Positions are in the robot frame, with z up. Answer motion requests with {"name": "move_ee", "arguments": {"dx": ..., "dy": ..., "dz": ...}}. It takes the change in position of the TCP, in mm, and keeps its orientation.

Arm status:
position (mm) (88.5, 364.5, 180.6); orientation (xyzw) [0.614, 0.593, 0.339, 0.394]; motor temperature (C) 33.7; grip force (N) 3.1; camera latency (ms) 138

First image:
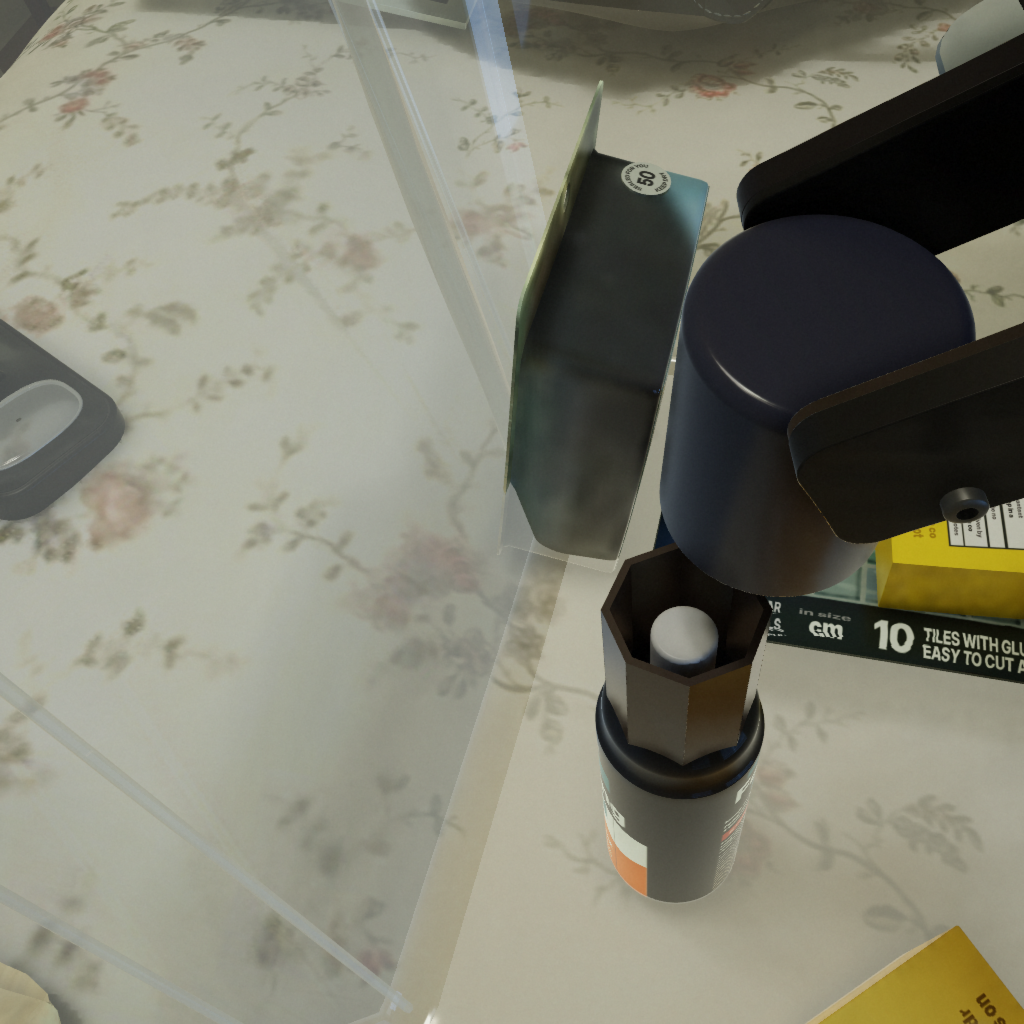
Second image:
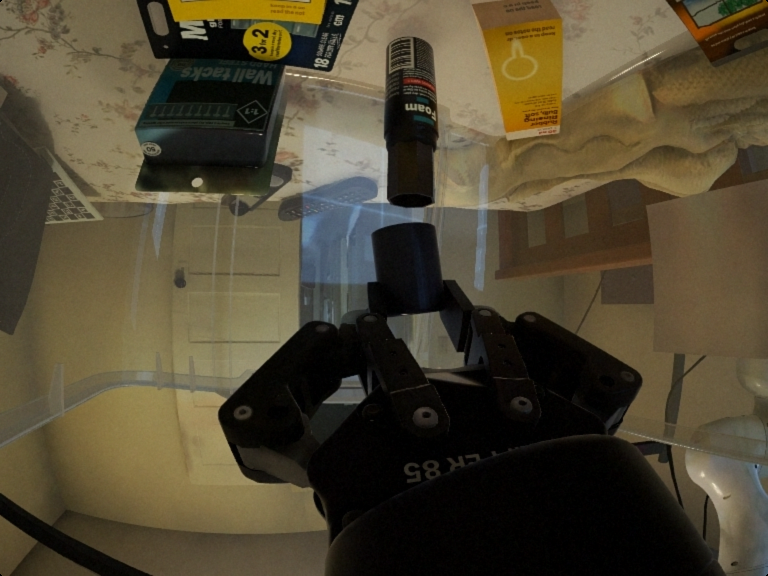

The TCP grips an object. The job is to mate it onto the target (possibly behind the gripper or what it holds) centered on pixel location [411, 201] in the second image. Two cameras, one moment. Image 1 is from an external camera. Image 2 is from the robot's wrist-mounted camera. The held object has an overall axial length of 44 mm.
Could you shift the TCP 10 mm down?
{"name": "move_ee", "arguments": {"dx": 0.0, "dy": 0.0, "dz": -10.0}}
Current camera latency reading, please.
138 ms
